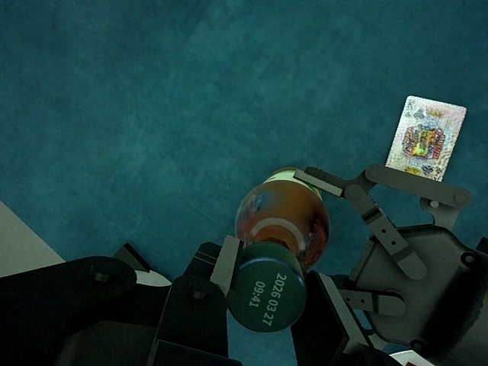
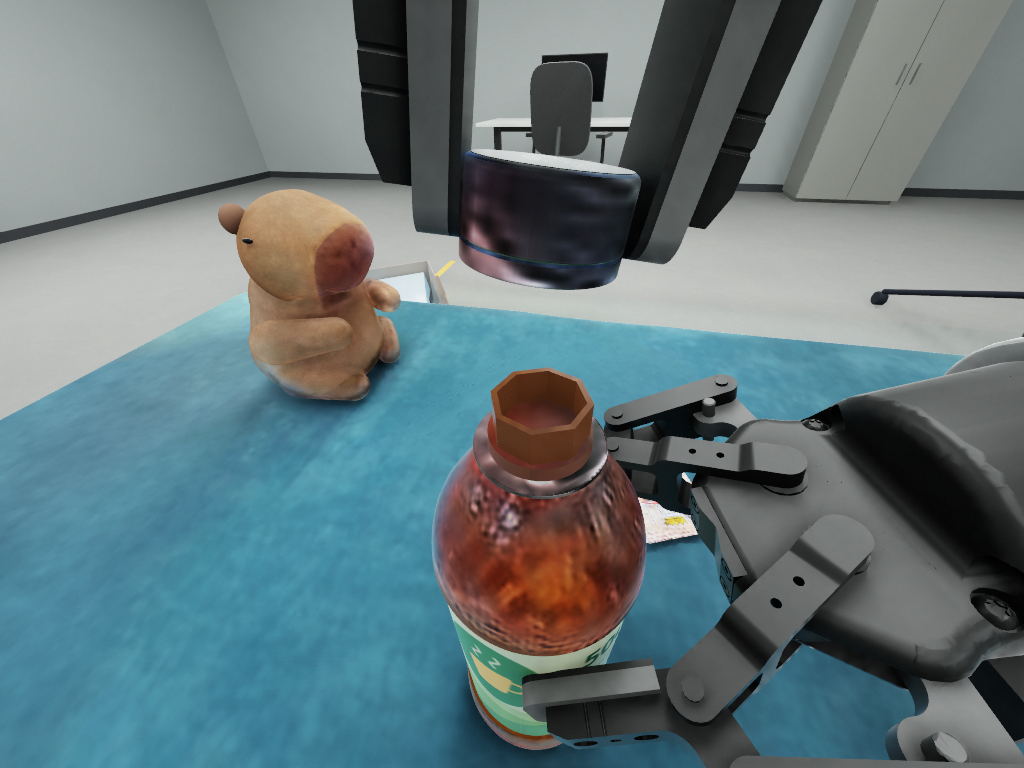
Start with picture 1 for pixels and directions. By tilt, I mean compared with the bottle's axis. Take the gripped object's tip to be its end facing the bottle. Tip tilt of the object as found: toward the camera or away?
As found, the tip is tilted 2.2° away from the camera.

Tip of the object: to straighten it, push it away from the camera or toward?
Toward

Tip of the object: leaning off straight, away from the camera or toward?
Away

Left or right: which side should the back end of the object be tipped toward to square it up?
Left

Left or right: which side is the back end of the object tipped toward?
Right

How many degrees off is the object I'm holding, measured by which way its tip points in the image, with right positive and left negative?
-7.7°

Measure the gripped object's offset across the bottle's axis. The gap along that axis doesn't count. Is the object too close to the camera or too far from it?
Too close

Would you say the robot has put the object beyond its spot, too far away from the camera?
No

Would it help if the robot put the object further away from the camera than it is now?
Yes
